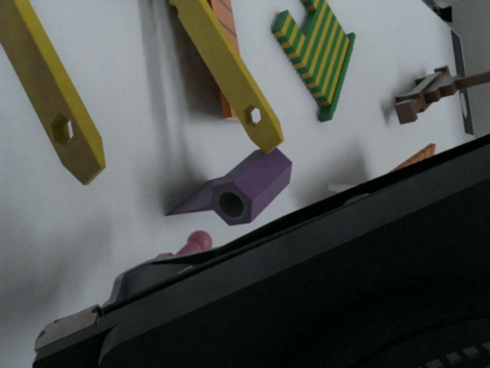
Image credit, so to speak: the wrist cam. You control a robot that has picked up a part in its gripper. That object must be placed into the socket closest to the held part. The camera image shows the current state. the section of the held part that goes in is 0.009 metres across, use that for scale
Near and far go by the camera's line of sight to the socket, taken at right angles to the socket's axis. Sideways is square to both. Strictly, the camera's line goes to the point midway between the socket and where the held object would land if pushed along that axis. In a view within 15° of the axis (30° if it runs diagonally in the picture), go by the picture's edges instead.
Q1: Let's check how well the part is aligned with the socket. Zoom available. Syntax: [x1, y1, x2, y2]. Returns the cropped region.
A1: [150, 180, 260, 290]
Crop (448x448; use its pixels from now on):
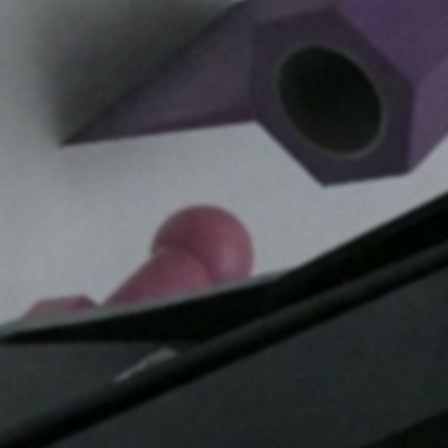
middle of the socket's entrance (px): (329, 100)
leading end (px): (229, 230)
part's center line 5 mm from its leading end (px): (198, 260)
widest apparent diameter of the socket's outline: 120 px
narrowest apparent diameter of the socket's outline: 88 px
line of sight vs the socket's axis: 42 degrees
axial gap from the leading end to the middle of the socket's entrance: 20.5 mm
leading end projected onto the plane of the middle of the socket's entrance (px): (345, 120)
